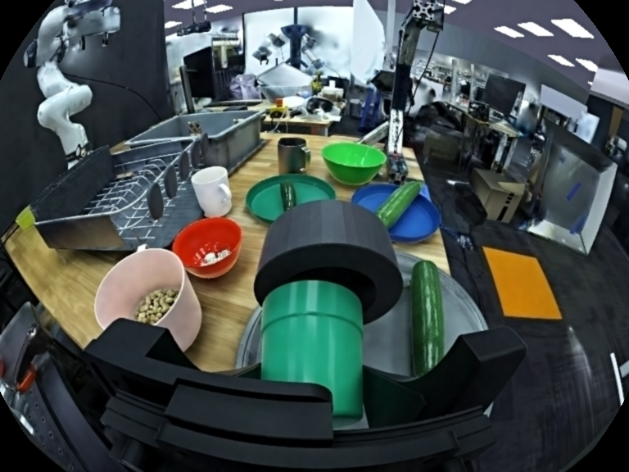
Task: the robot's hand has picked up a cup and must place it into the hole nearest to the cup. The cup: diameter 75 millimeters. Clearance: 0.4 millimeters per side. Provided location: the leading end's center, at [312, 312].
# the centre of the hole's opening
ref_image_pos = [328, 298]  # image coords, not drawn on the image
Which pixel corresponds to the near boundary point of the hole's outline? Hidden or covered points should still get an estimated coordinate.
[330, 266]
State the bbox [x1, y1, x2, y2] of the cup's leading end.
[262, 279, 361, 336]
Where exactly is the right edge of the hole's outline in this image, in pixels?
[376, 297]
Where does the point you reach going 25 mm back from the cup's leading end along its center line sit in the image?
[311, 341]
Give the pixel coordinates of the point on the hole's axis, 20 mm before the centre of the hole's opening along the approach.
[329, 321]
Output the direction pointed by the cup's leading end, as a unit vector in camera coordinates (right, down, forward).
[0.00, -0.60, 0.80]
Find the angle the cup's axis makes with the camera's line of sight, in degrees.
55
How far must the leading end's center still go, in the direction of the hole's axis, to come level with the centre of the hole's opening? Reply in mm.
12 mm
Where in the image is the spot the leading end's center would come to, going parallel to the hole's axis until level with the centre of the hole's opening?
[312, 299]
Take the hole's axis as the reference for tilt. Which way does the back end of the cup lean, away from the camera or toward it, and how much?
Toward the camera, 4 degrees.
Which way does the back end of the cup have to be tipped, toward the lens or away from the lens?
Away from the lens
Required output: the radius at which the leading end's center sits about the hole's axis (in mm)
13
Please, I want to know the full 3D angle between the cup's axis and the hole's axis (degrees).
4
